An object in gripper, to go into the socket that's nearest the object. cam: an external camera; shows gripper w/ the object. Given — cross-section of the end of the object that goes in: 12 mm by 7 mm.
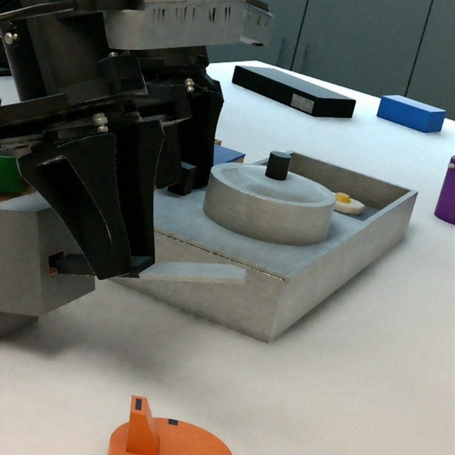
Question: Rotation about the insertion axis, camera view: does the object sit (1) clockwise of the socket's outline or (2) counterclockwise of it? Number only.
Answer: 2

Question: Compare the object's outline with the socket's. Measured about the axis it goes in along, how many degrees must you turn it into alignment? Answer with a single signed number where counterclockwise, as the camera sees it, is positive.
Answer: -11 degrees

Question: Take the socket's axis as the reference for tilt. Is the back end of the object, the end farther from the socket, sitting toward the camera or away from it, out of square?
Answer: Toward the camera

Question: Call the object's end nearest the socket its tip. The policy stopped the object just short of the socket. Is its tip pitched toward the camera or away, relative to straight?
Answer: Its tip is pitched away from the camera.

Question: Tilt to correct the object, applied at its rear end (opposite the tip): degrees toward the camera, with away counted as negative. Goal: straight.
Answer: -16°

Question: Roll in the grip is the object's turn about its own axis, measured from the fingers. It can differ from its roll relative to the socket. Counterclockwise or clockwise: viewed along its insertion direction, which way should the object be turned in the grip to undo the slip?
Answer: It should be turned clockwise in the grip.

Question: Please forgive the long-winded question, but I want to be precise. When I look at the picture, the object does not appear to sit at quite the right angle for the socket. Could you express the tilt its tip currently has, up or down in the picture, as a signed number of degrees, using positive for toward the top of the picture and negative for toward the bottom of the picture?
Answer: -2°

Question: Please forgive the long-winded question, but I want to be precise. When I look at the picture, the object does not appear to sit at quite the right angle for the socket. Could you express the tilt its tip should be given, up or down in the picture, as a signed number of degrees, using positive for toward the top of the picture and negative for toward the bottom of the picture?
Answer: +2°

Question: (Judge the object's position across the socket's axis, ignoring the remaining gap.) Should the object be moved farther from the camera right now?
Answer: Yes

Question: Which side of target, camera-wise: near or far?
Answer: Near.

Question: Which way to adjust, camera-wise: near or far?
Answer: Far.
